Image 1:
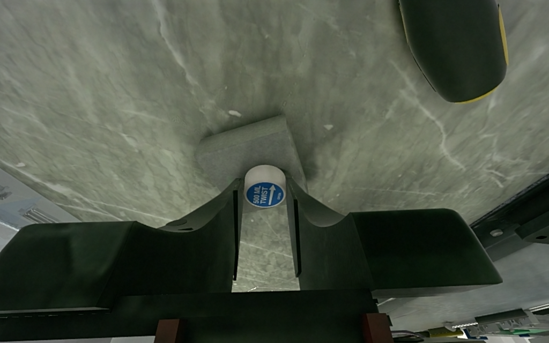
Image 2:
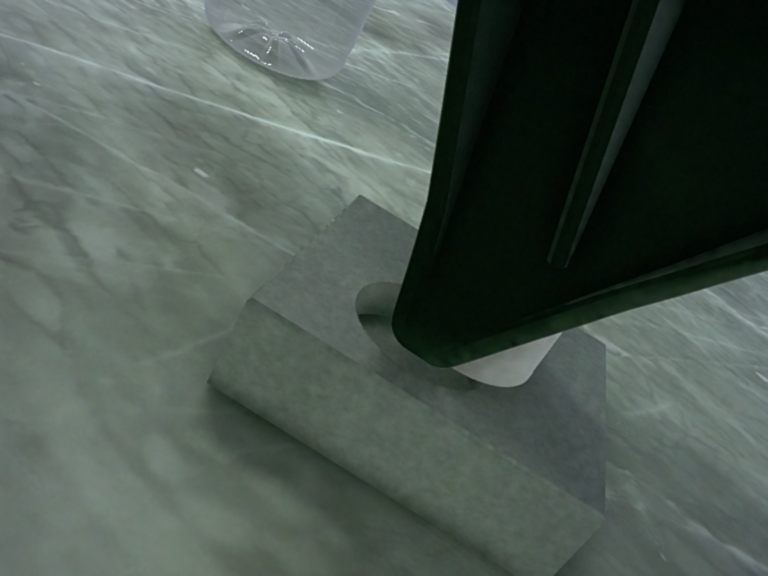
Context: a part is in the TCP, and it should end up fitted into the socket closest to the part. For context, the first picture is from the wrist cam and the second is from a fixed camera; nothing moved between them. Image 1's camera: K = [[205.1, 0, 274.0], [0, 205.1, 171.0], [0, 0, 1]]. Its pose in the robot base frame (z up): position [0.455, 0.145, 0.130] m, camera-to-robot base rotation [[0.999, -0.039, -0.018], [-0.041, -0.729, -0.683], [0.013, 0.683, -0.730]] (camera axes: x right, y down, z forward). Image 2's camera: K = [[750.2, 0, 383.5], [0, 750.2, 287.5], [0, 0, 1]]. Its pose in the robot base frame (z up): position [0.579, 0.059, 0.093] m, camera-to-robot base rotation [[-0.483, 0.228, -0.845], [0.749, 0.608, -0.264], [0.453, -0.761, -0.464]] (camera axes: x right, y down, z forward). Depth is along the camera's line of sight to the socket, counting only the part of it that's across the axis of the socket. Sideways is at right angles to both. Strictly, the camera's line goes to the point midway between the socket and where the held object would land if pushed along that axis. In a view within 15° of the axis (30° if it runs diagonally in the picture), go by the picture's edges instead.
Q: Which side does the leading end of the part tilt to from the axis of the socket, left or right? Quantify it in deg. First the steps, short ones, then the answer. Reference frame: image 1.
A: Leading end at (265,180)
10 mm back along its center line: (265,190)
If it were straight, that would be at (265,190)
The difference has a component of 0.2 px right
At about 1.42 px/mm, that's 0.2 / 1.42 = 0.1 mm
Its rear end leans asin(0.1 / 10) = 1° that way, so its leading end points left
=> left, 1°

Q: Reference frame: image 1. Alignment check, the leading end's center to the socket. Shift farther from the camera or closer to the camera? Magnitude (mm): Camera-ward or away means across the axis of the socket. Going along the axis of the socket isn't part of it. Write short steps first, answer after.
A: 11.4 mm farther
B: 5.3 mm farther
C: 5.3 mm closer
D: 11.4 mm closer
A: Image 1: leading end at (265,180), socket at (273,182)
Image 2: leading end at (467,332), socket at (426,332)
Let g be the gap along the axis, d the offset away from image 1's camera, and s the offset to the right in image 1
s ≈ -6.2 mm
In image 1 it looks -1.9 mm out along the axis: 0.72 g + 0.69 d + 0.02 s = -1.9
In image 2 it looks 6.8 mm across the axis (right is positive): -0.96 d - 0.27 s = 6.8
Solving: g = 2.7 mm, d = -5.3 mm
=> B

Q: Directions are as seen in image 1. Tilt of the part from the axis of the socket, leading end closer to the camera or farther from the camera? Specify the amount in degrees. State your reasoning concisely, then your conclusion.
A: Leading end at (265,180)
10 mm back along its center line: (265,190)
If it were straight, that would be at (265,190)
The difference has a component of 0.1 px closer to the camera
At about 0.95 px/mm, that's 0.1 / 0.95 = 0.1 mm
Its rear end leans asin(0.1 / 10) = 1° that way, so its leading end points farther from the camera
=> farther, 1°

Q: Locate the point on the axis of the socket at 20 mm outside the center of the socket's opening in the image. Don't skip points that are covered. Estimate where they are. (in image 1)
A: (273,203)

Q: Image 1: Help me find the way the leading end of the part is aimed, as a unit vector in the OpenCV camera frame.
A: [-0.02, -0.68, 0.74]

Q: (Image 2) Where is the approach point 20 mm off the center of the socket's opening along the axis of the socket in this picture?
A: (478,253)

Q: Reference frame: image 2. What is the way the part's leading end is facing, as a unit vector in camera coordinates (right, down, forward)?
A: [-0.45, 0.75, 0.48]

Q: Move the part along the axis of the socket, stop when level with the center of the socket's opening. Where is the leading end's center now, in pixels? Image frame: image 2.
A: (460,342)

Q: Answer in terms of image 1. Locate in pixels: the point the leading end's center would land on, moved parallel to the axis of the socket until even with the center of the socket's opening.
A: (265,177)

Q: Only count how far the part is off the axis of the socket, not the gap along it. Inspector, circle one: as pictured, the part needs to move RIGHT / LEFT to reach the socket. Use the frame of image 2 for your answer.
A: Left
